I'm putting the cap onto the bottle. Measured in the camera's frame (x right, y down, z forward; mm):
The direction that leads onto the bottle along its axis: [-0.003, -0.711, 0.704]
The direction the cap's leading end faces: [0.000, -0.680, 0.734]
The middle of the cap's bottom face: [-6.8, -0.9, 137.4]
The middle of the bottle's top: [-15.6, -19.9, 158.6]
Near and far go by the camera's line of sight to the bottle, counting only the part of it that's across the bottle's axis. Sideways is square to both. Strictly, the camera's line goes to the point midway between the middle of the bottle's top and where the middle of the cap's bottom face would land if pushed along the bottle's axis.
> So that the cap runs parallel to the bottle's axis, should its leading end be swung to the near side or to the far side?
near side
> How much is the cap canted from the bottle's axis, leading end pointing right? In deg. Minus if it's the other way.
0
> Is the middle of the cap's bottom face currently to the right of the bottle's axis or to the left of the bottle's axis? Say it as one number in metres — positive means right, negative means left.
0.0085
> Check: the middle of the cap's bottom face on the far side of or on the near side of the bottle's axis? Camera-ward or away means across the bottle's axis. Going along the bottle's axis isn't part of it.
near side
